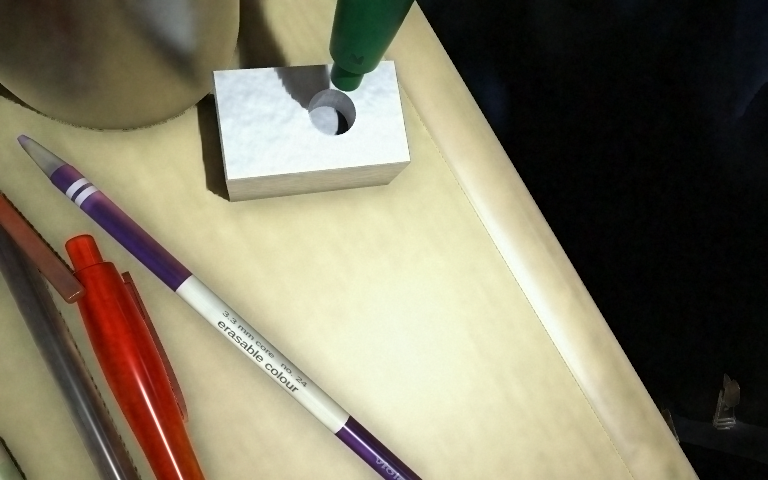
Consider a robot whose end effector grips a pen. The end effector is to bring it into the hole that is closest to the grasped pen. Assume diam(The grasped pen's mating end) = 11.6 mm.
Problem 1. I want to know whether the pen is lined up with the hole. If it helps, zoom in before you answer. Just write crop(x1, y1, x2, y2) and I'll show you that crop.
crop(240, 0, 430, 190)
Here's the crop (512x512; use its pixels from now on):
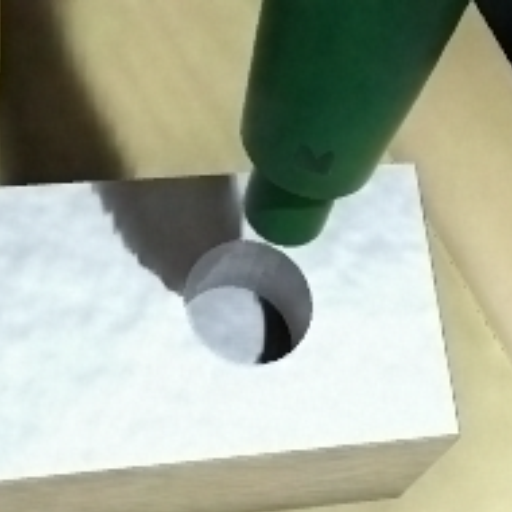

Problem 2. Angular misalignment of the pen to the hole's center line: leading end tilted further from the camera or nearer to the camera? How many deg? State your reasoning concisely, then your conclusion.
Leading end at (280, 219)
20 mm back along its center line: (345, 43)
If it were straight, that would be at (323, 108)
The difference has a component of 74.5 px further from the camera
At about 12.9 px/mm, that's 74.5 / 12.9 = 5.8 mm
Its top leans asin(5.8 / 20) = 17° that way, so its leading end points nearer to the camera
Answer: 17° nearer

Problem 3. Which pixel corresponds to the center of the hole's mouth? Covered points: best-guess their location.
(248, 302)

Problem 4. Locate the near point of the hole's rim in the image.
(226, 360)

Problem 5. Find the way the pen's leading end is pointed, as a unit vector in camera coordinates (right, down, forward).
[-0.29, 0.39, 0.87]

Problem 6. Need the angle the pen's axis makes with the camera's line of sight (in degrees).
41

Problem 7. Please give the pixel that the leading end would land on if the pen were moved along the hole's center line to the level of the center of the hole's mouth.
(248, 306)
